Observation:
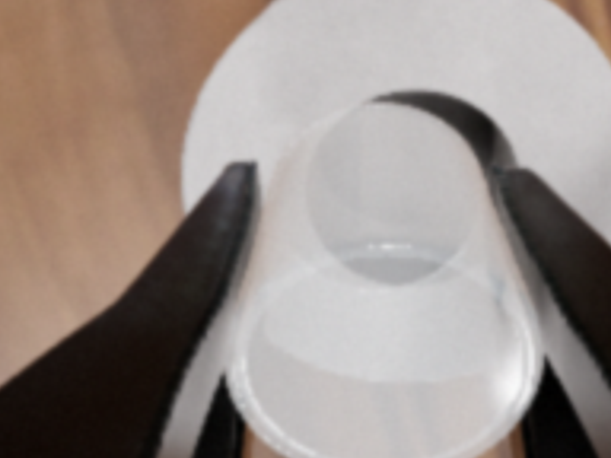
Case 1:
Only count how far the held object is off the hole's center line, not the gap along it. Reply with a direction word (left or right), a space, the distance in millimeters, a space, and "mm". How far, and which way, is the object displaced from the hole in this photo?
left 5 mm

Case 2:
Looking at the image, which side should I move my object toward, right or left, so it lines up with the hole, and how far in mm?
Right, 5 mm

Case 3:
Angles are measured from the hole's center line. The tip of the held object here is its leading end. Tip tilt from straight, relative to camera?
3° toward the camera.

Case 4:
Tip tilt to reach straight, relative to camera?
3° away from the camera.

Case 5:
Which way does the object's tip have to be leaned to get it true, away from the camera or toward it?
Away
